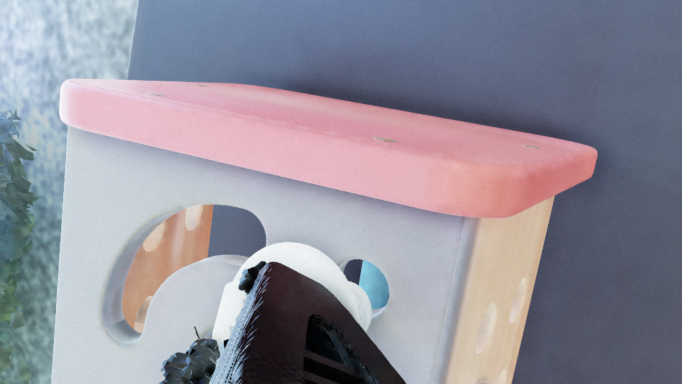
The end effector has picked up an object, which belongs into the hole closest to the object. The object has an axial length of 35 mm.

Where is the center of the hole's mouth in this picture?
(358, 290)

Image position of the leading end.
(350, 310)

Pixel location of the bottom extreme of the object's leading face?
(347, 338)

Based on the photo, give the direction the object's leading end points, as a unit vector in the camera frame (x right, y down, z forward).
[0.54, 0.06, 0.84]

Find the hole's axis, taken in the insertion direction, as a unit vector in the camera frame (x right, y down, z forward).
[0.38, -0.13, 0.92]

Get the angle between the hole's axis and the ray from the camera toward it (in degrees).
27

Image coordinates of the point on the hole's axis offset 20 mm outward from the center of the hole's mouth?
(326, 315)

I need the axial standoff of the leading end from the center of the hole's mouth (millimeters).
6

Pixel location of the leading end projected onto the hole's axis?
(350, 296)

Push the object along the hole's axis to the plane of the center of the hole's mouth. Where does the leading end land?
(358, 303)

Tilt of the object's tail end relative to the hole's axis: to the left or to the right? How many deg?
11 deg left

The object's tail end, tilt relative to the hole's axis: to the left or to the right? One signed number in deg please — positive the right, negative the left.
-11

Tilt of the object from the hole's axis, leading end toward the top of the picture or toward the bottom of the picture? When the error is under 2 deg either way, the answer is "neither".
Down

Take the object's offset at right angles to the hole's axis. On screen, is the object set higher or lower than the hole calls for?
lower

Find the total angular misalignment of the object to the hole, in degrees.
15
